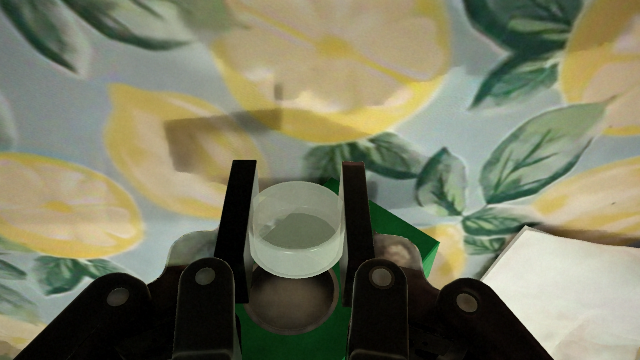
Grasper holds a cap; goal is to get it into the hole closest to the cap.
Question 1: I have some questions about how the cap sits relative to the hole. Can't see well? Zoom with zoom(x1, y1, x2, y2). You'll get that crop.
zoom(160, 90, 430, 360)
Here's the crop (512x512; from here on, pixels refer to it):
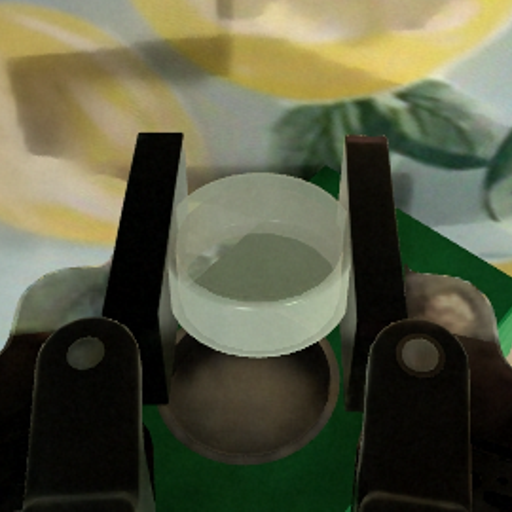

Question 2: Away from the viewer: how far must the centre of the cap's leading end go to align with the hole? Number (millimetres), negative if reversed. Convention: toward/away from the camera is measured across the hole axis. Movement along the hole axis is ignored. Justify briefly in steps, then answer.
Leading end at (260, 288), hole at (247, 377)
Gap along the axis ≈ 36.6 mm
Pushed straight in, it lands at (262, 408)
Its miss has a component of 31.7 px toward the viewer
Scale that way ≈ 4.87 px/mm
Offset = 31.7 / 4.87 = 6.5 mm
Answer: 6.5

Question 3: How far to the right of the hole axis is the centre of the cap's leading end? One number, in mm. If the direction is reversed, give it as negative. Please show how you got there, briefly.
Leading end at (260, 288), hole at (247, 377)
Gap along the axis ≈ 36.6 mm
Pushed straight in, it lands at (262, 408)
Its miss has a component of 14.2 px to the right
Scale that way ≈ 5.47 px/mm
Offset = 14.2 / 5.47 = 2.6 mm
Answer: 2.6

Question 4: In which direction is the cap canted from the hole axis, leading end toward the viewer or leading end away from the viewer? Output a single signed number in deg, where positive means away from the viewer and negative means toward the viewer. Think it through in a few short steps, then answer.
If it were straight, the cap would be seen about 36° from end-on
It's seen about 43° from end-on
Its rear end leans 43 - 36 = 7° away from the viewer, so its leading end points toward the viewer
Answer: -7
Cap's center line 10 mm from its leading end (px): (259, 240)
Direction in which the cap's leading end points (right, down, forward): [-0.02, 0.77, 0.64]
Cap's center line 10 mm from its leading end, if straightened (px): (259, 247)
